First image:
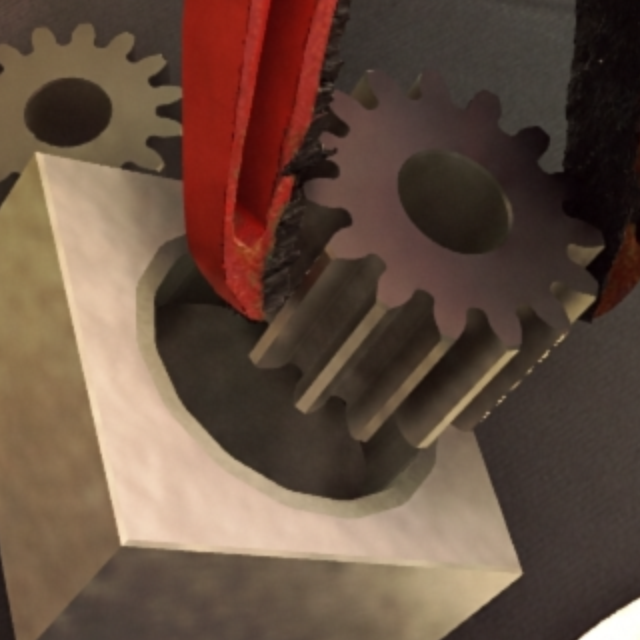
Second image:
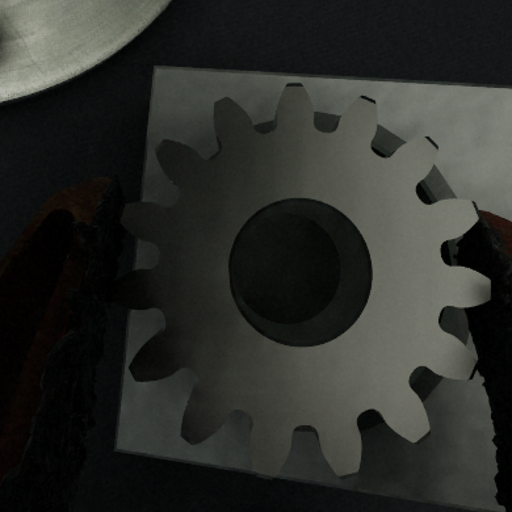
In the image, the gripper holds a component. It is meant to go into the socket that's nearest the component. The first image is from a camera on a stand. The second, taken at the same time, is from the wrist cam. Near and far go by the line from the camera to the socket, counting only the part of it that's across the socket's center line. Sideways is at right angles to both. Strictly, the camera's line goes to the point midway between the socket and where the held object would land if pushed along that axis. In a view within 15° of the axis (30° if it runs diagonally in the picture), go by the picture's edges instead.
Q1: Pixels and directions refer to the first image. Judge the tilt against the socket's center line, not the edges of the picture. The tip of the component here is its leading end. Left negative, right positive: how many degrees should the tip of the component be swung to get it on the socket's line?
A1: -3°
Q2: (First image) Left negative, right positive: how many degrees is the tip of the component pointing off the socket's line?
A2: 3°
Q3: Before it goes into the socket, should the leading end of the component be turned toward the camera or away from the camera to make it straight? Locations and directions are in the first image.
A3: toward
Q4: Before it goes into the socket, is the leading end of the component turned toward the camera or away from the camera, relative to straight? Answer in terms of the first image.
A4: away
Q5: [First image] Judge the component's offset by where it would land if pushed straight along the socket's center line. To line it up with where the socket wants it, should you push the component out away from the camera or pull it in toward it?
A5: Pull in
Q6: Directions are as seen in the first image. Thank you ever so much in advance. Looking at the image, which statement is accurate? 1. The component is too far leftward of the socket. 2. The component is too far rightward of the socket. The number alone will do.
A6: 2
